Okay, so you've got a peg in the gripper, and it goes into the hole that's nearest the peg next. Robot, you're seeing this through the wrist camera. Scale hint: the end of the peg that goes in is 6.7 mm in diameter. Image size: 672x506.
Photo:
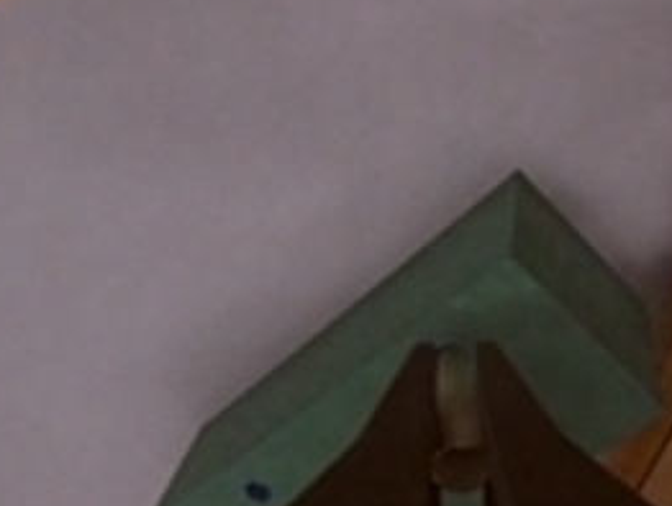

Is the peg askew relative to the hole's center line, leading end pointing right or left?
left
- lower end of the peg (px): [453, 358]
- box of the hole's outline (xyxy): [430, 344, 471, 377]
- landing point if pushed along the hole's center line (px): [454, 353]
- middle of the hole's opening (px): [451, 361]
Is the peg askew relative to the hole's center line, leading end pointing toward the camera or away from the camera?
away
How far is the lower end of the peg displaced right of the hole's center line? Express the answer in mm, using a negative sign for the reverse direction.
+0.4
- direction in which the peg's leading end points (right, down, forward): [-0.03, -0.13, 0.99]
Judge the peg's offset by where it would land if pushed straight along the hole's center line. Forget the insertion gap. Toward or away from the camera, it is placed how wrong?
Too much toward the camera
